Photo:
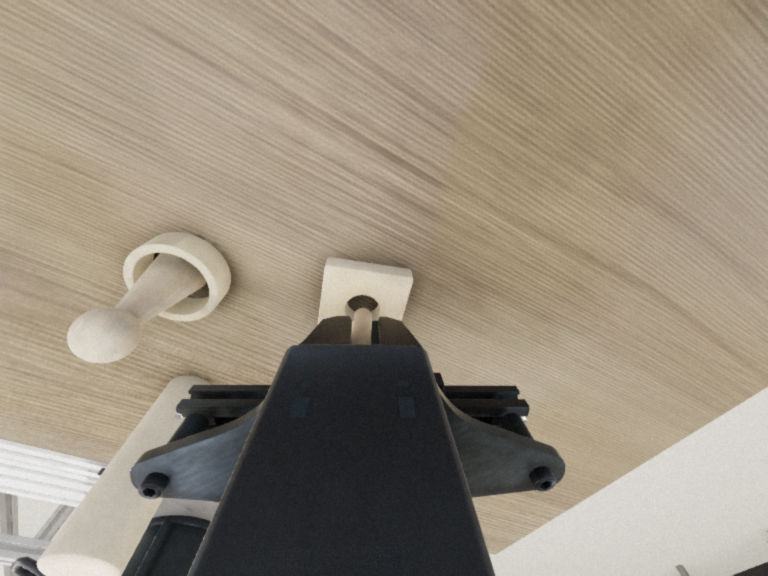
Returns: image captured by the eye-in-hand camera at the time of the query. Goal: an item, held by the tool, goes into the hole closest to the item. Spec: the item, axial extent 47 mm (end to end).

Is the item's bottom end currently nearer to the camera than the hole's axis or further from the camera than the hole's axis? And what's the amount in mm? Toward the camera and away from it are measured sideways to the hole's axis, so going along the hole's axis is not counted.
further, 1.6 mm
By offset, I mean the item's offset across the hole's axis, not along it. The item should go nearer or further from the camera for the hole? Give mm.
Nearer, 1.6 mm.
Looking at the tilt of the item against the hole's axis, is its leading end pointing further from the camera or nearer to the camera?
further
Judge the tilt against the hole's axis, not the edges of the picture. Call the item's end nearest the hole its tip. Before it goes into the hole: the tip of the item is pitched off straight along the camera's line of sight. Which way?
Away from the lens
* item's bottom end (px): (362, 315)
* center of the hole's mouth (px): (362, 310)
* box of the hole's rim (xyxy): [345, 295, 379, 324]
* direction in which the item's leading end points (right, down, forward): [-0.05, -0.38, 0.93]
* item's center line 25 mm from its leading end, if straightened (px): (361, 347)
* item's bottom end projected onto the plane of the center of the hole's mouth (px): (362, 312)
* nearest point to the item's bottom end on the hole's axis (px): (362, 312)
